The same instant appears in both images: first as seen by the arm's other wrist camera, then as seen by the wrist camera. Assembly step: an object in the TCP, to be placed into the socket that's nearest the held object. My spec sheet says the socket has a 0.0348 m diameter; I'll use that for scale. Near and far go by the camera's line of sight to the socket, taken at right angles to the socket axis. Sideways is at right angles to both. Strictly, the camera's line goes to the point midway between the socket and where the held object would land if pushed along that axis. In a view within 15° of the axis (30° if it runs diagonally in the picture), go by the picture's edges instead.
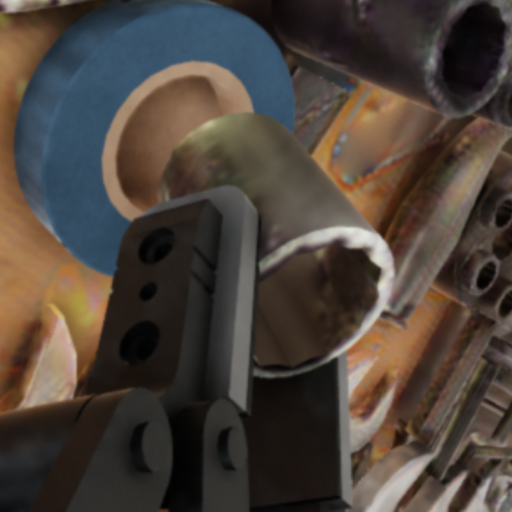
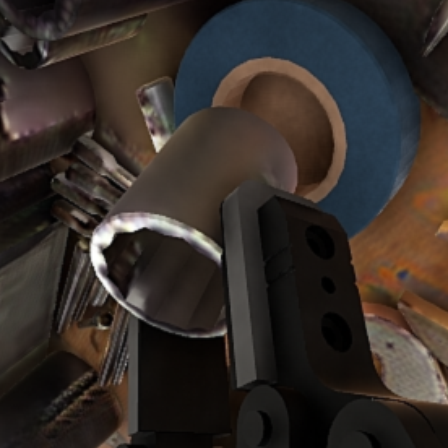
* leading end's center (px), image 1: (230, 176)
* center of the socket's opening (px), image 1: (183, 147)
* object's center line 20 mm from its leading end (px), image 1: (266, 235)
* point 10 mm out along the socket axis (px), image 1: (207, 162)
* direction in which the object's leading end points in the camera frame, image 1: [-0.42, -0.47, 0.78]
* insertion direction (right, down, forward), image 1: [-0.63, -0.28, 0.72]
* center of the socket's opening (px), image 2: (273, 139)
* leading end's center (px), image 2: (233, 167)
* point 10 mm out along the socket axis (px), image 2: (254, 152)
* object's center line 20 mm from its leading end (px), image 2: (203, 218)
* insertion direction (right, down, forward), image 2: [0.55, -0.50, 0.67]
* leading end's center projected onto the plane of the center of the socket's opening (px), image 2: (272, 141)
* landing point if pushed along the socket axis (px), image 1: (182, 146)
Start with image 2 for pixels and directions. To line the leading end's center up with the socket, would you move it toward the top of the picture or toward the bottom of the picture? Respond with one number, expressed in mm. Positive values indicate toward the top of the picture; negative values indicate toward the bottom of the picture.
0.3
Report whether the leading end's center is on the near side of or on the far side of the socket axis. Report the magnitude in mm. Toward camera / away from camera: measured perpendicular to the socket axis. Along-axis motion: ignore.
0.5 mm to the far side
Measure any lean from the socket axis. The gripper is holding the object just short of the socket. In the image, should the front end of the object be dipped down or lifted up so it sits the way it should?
down
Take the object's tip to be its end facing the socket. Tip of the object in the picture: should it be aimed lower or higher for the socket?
lower
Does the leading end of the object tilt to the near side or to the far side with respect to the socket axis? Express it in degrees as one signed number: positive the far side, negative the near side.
3
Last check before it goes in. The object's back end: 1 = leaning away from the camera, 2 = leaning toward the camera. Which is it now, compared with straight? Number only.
2
